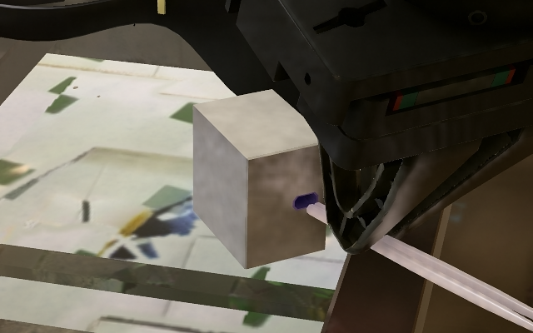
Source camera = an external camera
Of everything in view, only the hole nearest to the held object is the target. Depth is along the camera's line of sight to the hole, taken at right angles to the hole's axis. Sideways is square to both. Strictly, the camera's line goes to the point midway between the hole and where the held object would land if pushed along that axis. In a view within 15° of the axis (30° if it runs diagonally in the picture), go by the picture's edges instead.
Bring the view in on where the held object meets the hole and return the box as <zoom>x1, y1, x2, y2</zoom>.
<zoom>260, 160, 360, 260</zoom>
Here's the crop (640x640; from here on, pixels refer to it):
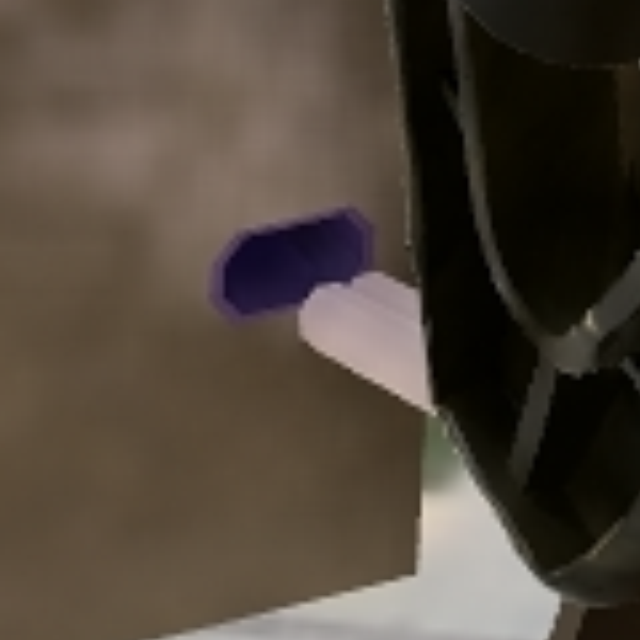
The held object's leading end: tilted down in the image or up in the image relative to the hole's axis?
down
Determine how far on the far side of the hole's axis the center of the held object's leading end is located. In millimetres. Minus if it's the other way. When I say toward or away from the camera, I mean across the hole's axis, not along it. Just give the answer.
3
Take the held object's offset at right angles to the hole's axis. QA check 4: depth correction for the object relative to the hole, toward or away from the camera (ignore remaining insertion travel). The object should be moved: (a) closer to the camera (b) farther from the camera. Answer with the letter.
a
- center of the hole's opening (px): (292, 265)
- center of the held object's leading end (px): (347, 311)
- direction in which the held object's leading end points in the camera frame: [-0.47, -0.23, 0.85]
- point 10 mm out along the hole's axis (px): (401, 372)
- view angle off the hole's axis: 41°
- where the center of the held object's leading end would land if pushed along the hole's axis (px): (338, 302)
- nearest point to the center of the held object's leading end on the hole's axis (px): (301, 274)
